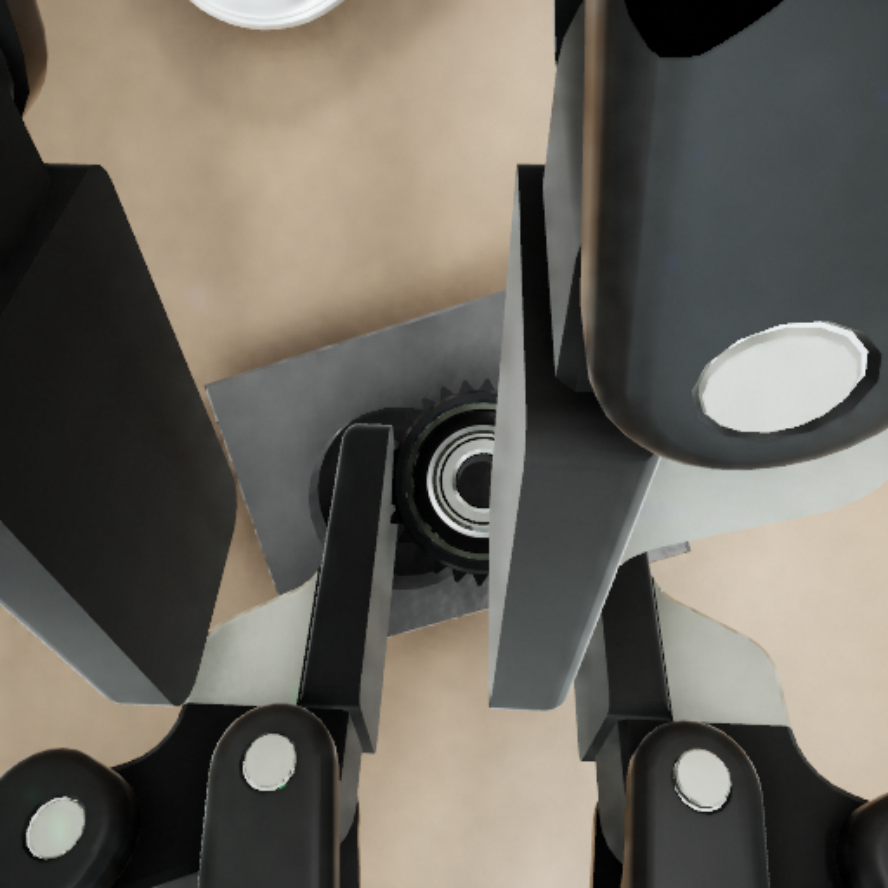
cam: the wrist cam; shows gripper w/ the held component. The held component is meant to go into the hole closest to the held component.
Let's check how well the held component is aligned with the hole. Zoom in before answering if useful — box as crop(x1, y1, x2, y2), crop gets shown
crop(190, 250, 720, 780)
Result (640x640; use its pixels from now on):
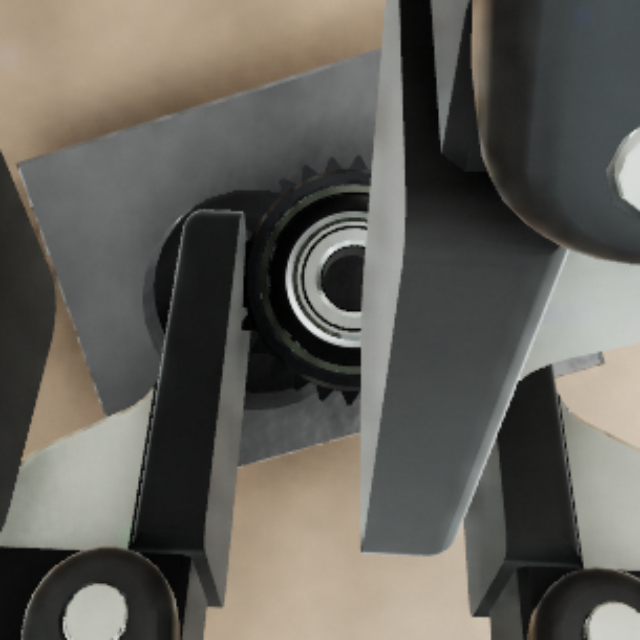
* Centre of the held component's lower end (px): (351, 284)
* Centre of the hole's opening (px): (254, 301)
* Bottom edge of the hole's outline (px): (255, 410)
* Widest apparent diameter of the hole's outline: 224 px
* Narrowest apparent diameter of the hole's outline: 217 px
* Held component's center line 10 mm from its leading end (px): (353, 279)
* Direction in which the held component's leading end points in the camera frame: [0.03, 0.12, 0.99]
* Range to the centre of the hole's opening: 11.8 cm

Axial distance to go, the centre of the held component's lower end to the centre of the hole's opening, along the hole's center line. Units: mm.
Unclear from nearly end-on: roughly 0 to 13 mm. A look from the side would settle it.
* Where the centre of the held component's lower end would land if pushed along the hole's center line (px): (351, 277)

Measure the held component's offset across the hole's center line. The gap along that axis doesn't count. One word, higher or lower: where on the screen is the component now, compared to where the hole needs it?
higher

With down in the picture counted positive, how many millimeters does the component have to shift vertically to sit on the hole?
3.3 mm

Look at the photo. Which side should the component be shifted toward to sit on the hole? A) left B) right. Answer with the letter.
A

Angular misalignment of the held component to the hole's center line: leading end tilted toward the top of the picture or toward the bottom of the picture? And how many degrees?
14.2 degrees down

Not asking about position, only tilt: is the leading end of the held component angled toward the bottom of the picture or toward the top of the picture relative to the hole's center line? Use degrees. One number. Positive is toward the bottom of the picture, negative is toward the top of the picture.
+14.2
